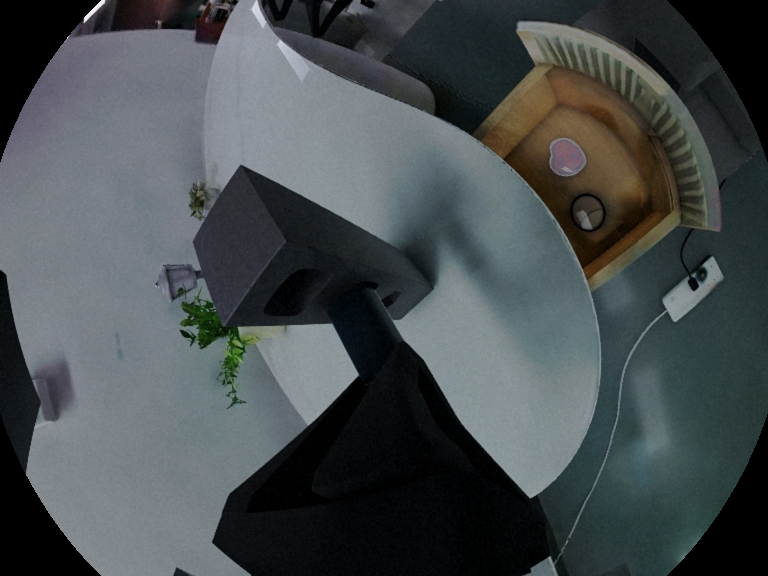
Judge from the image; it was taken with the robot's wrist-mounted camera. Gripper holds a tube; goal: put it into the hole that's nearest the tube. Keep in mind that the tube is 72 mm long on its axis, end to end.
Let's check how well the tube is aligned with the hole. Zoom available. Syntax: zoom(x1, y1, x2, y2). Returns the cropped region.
zoom(250, 240, 420, 410)
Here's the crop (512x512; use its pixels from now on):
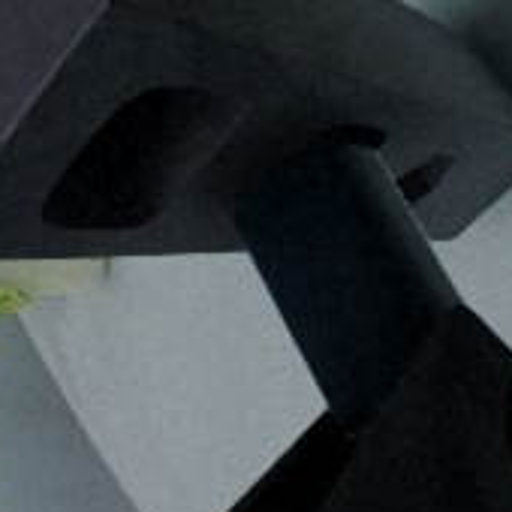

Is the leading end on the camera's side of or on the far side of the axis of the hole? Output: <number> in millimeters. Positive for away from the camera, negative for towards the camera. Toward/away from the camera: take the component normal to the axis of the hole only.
-9.2

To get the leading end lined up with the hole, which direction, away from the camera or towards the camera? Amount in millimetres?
9.2 mm away

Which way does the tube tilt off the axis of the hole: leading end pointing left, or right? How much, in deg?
8° right

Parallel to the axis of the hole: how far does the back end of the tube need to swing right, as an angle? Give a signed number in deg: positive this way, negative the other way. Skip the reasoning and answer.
8

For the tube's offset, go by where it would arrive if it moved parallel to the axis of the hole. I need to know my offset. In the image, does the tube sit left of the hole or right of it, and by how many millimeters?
Left of it, 1.7 mm

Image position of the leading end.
(301, 183)

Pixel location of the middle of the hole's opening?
(311, 179)

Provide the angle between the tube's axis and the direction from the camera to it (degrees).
70

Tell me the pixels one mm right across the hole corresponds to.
6.2

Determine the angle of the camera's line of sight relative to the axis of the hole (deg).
69

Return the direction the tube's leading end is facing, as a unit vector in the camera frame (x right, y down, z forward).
[-0.48, -0.81, 0.33]

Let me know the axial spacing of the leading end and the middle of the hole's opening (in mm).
3.2

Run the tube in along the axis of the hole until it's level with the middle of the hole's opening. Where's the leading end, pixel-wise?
(289, 167)
